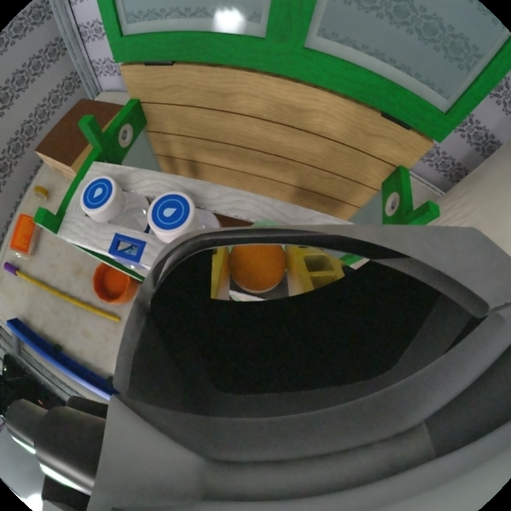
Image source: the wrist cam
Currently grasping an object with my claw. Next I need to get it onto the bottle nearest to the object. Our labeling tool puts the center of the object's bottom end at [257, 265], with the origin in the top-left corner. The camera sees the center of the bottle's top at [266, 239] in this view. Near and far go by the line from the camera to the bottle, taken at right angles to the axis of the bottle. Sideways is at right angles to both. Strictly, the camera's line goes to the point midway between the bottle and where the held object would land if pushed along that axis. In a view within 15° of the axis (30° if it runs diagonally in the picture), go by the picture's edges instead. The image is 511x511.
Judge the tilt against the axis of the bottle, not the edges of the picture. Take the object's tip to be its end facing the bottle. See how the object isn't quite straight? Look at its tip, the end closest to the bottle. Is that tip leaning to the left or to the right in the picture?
Right
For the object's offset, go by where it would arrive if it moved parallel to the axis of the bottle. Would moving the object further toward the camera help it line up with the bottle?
No
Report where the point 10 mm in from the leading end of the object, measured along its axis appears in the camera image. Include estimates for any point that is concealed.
[257, 262]
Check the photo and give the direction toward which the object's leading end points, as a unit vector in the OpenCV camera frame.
[0.00, 0.23, 0.97]
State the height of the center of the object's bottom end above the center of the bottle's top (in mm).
3.4
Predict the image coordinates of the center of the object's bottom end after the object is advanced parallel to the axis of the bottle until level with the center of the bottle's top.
[256, 267]
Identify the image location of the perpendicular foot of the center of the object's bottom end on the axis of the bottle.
[267, 237]
